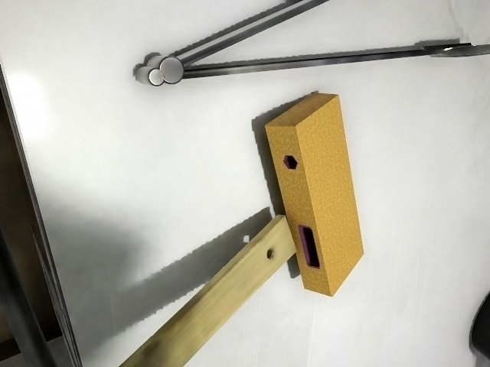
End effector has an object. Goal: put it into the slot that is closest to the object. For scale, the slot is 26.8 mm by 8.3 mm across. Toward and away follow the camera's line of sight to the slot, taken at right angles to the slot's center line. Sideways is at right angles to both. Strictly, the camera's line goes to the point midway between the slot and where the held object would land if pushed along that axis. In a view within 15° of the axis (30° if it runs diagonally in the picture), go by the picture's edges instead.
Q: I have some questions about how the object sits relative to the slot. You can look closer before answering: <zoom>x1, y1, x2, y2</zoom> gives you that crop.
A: <zoom>120, 157, 330, 367</zoom>
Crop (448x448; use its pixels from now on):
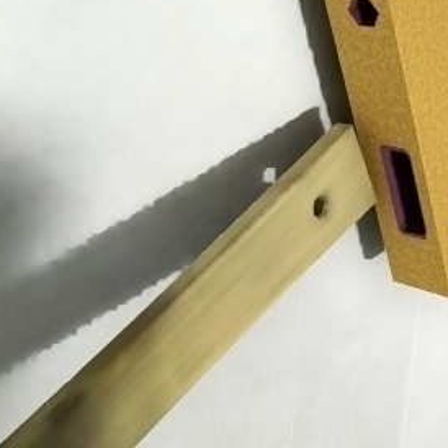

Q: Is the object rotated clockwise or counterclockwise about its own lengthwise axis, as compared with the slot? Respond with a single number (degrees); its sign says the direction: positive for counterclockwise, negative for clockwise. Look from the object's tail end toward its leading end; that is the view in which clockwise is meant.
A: 3

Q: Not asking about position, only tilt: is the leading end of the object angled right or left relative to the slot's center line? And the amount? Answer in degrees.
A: 0°

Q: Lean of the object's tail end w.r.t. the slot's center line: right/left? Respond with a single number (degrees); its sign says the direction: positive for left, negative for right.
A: 0

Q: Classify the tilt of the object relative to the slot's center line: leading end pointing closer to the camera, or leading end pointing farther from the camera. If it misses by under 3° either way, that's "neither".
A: neither

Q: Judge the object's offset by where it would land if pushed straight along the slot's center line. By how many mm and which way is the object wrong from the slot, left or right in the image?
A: 14 mm left

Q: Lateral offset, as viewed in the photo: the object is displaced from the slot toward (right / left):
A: Left
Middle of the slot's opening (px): (404, 193)
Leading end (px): (358, 161)
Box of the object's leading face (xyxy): [336, 120, 379, 202]
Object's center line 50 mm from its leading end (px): (237, 281)
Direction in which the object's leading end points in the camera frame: [0.62, -0.48, 0.62]
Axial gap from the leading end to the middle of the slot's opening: 2 mm
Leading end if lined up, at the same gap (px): (400, 197)
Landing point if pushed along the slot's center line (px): (362, 157)
